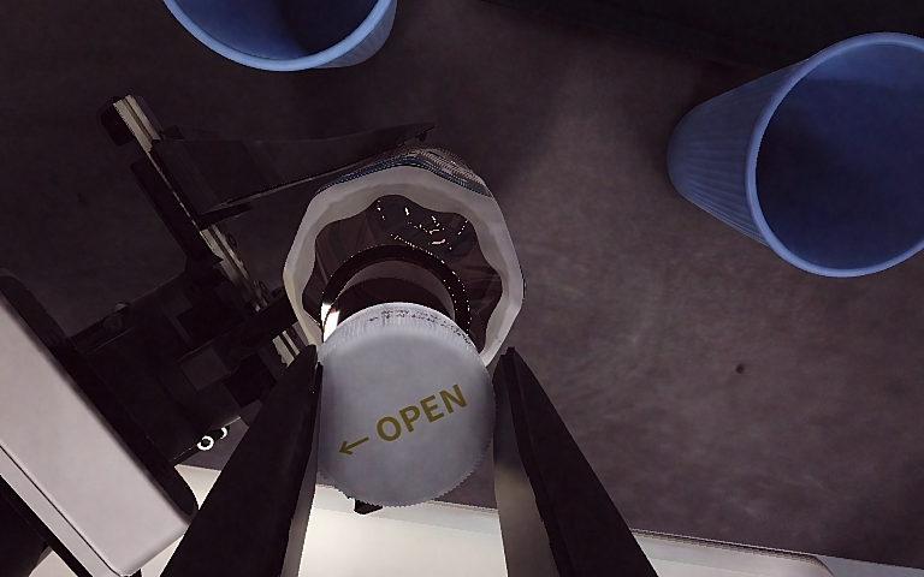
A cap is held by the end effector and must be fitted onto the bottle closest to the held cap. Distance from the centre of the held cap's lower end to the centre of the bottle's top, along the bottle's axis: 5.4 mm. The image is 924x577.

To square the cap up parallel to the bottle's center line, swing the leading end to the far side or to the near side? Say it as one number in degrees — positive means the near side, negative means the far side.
+5.7
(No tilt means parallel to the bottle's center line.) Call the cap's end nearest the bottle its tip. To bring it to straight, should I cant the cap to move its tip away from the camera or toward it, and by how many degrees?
Tip toward the camera, 5.7°
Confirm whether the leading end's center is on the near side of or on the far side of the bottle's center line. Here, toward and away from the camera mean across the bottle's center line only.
Far side
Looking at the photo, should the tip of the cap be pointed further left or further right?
It should be pointed further right.
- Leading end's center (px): (397, 384)
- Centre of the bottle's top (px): (388, 341)
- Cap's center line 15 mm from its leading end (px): (400, 420)
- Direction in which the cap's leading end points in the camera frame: [-0.14, -0.19, 0.97]
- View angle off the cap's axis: 20.8°
